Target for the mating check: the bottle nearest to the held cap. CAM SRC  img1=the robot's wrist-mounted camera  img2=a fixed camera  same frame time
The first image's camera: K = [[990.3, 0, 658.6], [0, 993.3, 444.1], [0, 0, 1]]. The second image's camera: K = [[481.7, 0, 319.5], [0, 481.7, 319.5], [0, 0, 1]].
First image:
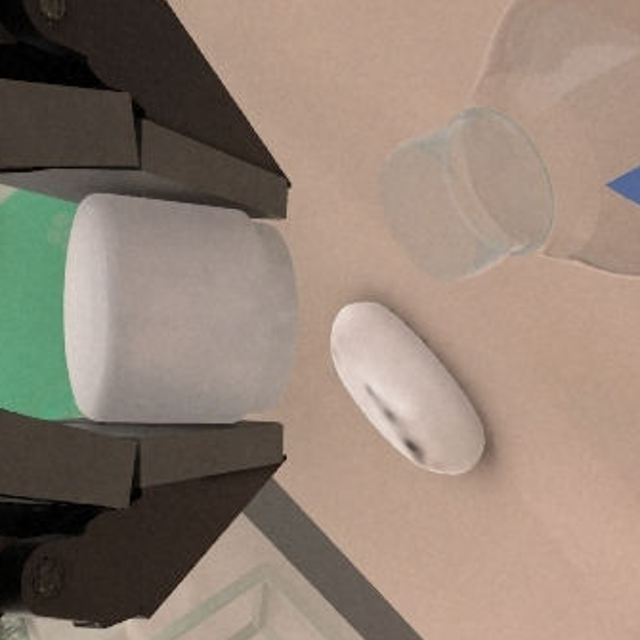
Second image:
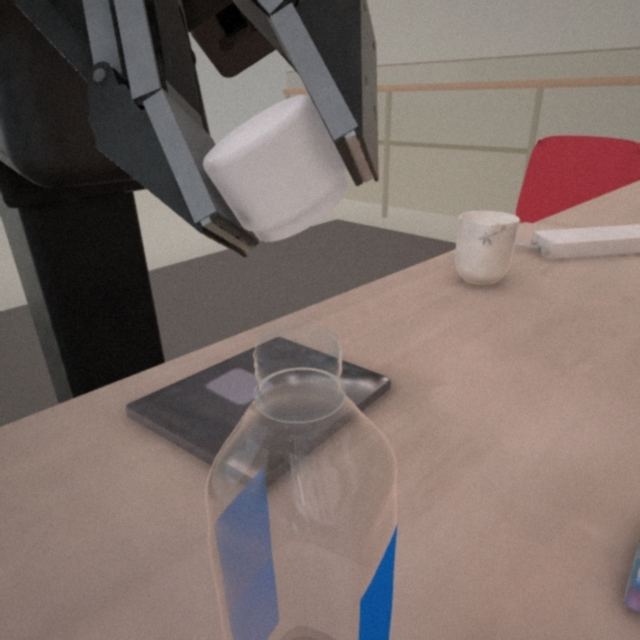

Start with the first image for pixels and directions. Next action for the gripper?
Tilt the held cap's rear end 29 deg down in the image and 4 deg closer to the camera, pivoting on its leading end. Move the held cap 3.7 mm up in the image and 4.0 mm farther from the camera. Then guide it straight on.
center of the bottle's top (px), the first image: (434, 212)
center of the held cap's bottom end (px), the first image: (263, 319)
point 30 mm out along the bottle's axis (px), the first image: (299, 275)
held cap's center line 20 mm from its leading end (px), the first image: (119, 309)
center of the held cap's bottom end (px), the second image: (301, 209)
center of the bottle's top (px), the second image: (297, 348)
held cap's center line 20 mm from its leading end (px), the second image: (262, 144)
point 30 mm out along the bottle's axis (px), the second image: (293, 252)
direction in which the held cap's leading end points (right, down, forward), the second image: [0.48, 0.71, 0.52]
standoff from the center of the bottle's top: 40.9 mm
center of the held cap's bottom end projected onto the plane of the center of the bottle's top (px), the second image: (306, 340)
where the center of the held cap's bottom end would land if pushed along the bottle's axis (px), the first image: (456, 225)
